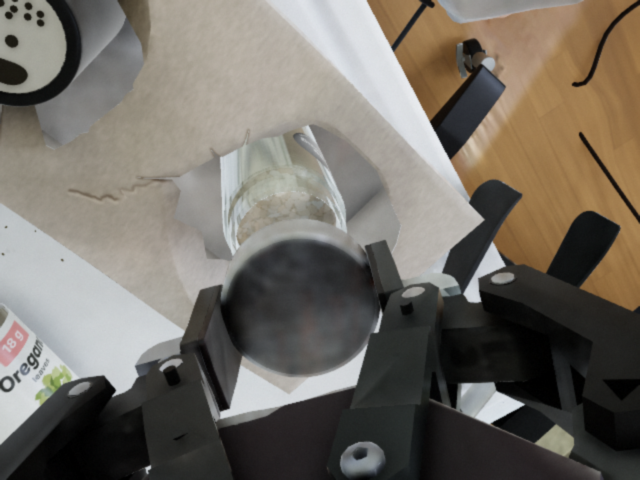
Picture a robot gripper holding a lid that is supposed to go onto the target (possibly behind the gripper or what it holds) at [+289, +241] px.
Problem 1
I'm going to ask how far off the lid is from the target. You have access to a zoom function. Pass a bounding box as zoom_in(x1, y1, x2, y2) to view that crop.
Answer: zoom_in(210, 120, 460, 370)
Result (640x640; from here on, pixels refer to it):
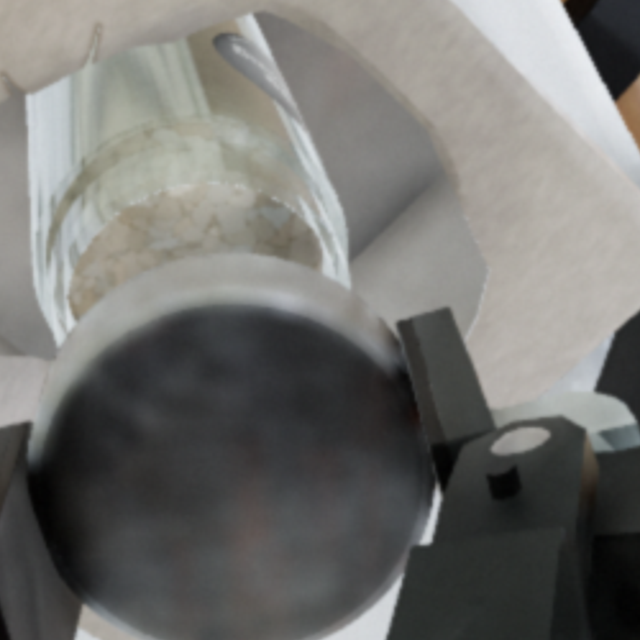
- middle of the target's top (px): [204, 310]
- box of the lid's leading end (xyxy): [36, 251, 423, 607]
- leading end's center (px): [231, 436]
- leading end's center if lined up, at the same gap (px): [228, 415]
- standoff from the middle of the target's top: 26.0 mm
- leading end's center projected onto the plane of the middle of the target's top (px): [206, 329]
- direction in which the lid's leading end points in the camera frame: [-0.04, -0.33, 0.94]
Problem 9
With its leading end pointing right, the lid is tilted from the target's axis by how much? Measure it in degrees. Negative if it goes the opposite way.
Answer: 5
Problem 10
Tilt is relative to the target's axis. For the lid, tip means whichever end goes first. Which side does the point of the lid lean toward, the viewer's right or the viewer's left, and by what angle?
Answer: The viewer's right, 5°
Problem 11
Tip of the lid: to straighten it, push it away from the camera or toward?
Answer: Toward
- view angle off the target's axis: 28 degrees
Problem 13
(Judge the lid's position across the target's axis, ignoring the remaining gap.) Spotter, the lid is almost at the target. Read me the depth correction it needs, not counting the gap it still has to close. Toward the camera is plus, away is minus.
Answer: +2.9 mm
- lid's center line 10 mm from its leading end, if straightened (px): [242, 484]
